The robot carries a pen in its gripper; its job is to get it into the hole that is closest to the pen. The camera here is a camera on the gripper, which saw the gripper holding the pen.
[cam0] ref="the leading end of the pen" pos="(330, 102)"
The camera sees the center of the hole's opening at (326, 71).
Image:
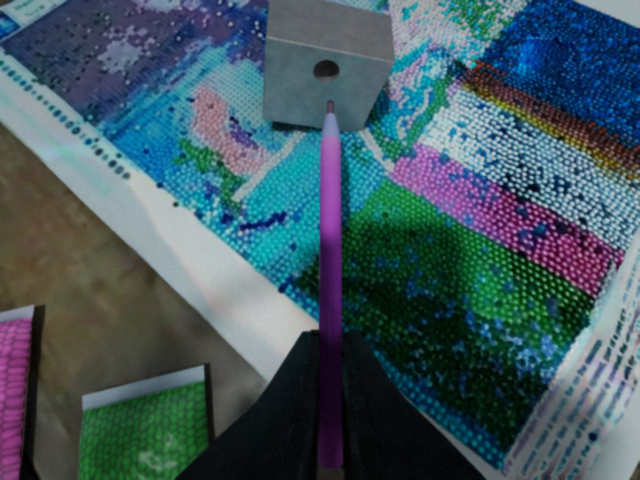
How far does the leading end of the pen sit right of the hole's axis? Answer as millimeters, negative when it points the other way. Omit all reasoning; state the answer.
1.6
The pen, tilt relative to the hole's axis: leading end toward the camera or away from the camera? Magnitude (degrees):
Toward, 5.5°
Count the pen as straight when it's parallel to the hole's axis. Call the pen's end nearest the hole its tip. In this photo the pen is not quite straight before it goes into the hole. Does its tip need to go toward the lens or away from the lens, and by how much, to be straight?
Away from the lens, 5.5°
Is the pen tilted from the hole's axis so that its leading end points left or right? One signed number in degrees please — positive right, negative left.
0.0
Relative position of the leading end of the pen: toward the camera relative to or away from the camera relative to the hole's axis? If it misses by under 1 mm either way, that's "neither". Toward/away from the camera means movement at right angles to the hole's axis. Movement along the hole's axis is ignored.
neither
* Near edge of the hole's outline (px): (326, 59)
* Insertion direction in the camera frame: [0.01, -0.94, 0.33]
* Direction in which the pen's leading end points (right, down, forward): [0.01, -0.97, 0.24]
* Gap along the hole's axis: 15.1 mm
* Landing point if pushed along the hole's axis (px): (330, 71)
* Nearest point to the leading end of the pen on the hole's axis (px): (326, 102)
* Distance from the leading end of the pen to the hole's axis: 1.6 mm
